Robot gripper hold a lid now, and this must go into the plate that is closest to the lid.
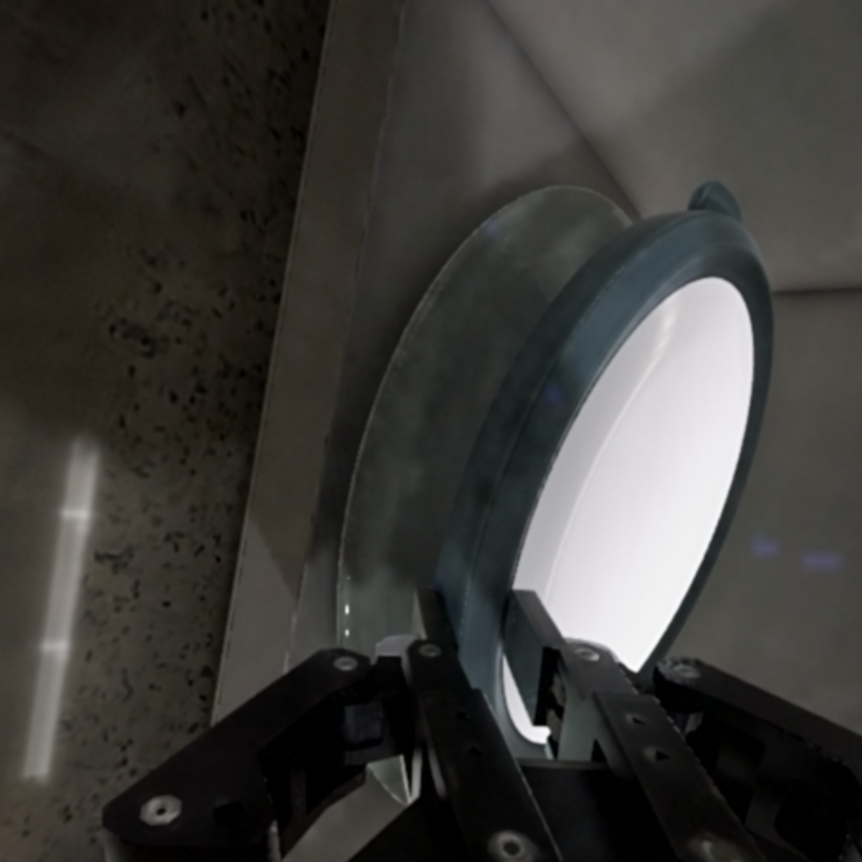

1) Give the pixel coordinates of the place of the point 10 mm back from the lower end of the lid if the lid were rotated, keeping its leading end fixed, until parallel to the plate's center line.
[642, 516]
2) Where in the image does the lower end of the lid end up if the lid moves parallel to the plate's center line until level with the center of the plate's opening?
[556, 499]
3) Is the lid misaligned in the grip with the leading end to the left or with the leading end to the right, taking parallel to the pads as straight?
left
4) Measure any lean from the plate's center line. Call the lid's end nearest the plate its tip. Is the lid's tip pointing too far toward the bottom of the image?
No
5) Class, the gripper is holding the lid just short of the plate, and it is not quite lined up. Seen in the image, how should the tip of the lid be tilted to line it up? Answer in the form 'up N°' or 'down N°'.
down 7°
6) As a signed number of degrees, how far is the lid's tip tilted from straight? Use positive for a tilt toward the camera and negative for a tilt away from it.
-2°
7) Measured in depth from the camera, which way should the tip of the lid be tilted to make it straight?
Toward the camera
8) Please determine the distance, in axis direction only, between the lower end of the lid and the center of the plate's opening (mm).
26.9
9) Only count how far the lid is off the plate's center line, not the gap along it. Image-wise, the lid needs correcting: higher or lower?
Lower
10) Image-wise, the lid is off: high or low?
High
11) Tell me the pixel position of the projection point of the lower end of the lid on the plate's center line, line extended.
[618, 539]
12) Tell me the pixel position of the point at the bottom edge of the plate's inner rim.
[497, 780]
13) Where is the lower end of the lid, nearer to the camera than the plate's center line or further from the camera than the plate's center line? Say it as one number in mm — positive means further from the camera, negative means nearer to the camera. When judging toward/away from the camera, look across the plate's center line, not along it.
-9.5
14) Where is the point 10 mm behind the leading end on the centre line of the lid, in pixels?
[641, 519]
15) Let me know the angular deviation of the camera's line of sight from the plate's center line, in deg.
66
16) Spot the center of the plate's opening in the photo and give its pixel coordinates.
[559, 526]
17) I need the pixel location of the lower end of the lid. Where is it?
[617, 511]
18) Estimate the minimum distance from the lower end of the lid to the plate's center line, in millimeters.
14.7
